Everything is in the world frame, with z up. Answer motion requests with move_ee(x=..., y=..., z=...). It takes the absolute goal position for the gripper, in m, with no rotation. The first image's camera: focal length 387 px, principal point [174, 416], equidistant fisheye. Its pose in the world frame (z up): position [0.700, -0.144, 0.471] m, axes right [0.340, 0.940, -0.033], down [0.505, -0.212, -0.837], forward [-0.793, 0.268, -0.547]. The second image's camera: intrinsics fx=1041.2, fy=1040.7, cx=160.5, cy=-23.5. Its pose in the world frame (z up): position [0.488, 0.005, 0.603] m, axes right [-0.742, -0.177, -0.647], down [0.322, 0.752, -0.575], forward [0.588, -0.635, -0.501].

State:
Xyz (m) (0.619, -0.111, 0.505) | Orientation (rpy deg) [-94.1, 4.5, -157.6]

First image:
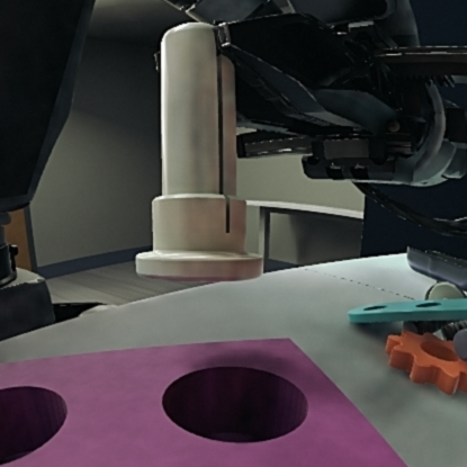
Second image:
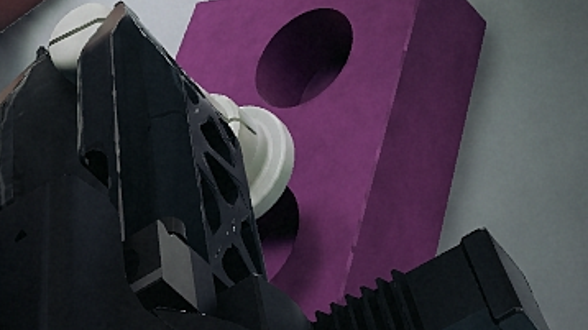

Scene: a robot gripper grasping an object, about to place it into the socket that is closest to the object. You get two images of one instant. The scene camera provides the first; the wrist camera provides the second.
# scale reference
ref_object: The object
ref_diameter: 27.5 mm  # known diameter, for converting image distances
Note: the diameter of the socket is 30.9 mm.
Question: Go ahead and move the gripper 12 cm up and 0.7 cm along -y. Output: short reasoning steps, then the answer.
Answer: Now at (0.619, -0.111, 0.505)
Move by (0.000, -0.007, 0.120)
x: 0.619 + 0.000 = 0.619
y: -0.111 - 0.007 = -0.118
z: 0.505 + 0.120 = 0.625
=> move_ee(x=0.619, y=-0.118, z=0.625)

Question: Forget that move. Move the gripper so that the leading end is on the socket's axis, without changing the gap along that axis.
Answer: move_ee(x=0.635, y=-0.110, z=0.505)
